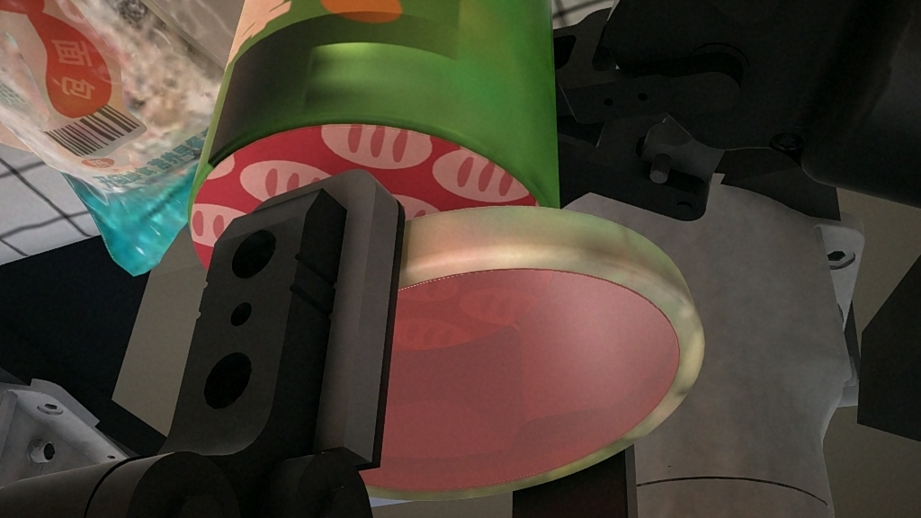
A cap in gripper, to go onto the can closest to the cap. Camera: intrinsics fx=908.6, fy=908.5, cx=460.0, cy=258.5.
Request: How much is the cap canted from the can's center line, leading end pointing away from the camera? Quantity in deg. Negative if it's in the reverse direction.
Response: 3

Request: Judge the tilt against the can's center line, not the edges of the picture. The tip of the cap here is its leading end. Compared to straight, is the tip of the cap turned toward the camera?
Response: No

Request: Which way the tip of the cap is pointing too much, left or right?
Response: It points too much to the left.

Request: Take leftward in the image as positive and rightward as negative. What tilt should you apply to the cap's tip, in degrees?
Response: -10°

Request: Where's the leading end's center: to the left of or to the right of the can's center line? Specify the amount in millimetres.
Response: Right, 17.8 mm

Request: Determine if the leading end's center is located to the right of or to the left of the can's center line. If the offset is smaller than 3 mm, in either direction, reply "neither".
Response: Right

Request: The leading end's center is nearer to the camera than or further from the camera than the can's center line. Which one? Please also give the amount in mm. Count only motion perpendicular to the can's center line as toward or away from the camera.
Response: Nearer, 8.1 mm

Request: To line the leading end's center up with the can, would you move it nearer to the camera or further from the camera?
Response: Further

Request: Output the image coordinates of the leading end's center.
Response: (471, 355)

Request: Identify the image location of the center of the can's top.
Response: (374, 257)

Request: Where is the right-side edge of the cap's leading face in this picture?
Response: (683, 340)

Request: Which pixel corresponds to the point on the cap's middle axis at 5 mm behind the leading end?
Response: (476, 382)

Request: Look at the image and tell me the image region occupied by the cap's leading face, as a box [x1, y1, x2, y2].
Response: [243, 203, 688, 461]

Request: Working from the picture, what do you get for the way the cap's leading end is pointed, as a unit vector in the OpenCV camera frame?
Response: [-0.14, -0.77, 0.63]

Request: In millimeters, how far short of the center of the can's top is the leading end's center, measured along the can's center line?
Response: 23.8 mm

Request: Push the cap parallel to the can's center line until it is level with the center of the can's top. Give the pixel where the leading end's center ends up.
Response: (476, 238)

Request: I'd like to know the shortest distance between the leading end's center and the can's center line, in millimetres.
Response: 19.6 mm
